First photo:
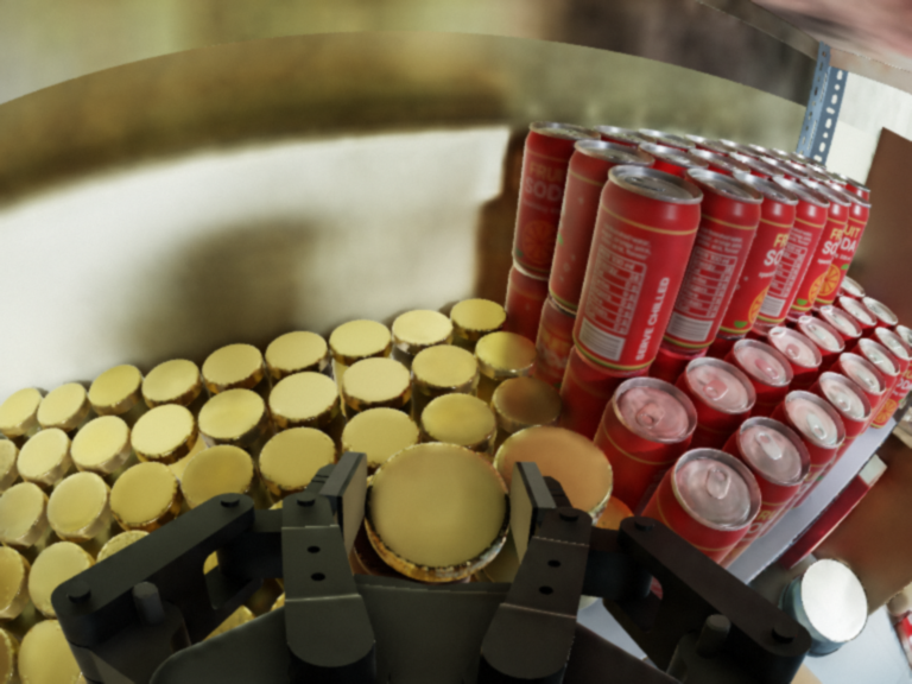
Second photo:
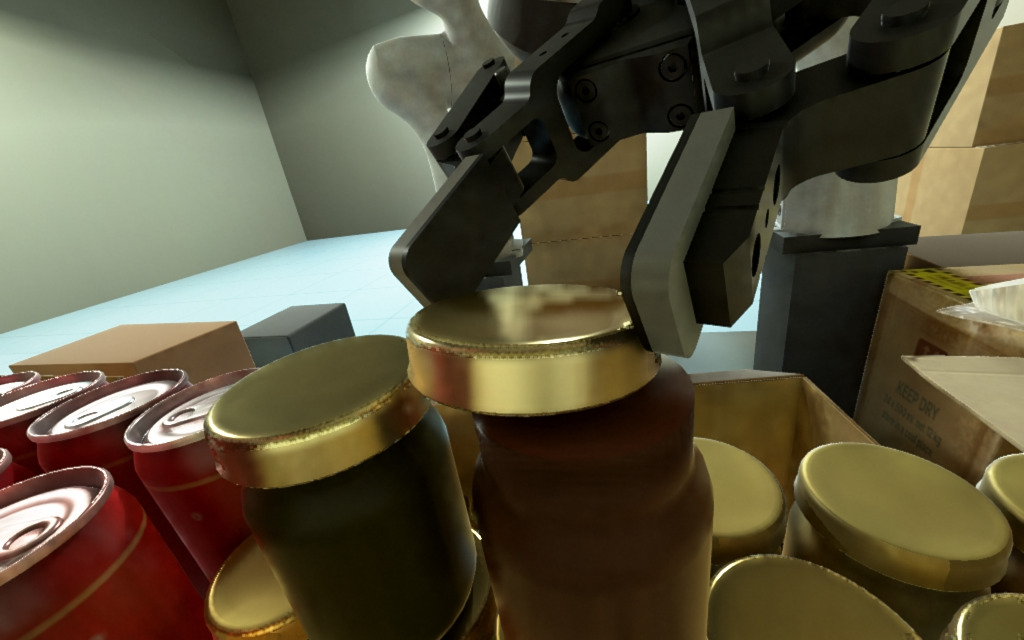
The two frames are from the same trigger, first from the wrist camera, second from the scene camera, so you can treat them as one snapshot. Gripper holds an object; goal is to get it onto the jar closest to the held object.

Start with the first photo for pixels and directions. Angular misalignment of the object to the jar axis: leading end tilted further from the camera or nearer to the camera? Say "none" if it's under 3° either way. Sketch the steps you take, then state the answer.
If it were straight, the object would be seen about 32° from end-on
It's seen about 24° from end-on
Its rear end leans 32 - 24 = 8° nearer to the camera, so its leading end points further from the camera
=> further
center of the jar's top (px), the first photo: (409, 520)
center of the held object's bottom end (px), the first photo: (437, 514)
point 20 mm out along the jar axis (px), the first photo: (407, 489)
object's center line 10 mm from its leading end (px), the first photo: (437, 502)
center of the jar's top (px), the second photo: (576, 384)
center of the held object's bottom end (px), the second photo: (532, 355)
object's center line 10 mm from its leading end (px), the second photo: (529, 309)
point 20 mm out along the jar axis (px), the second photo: (567, 289)
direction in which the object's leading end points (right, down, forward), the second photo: [0.07, 0.96, 0.27]
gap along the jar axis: 4.6 mm
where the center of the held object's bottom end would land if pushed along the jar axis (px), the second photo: (534, 374)
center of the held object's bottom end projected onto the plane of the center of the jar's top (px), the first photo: (436, 520)
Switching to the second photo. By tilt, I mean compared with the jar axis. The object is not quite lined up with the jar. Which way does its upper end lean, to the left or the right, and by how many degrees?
To the right, 4°
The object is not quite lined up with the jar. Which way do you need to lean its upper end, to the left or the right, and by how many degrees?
To the left, 4°
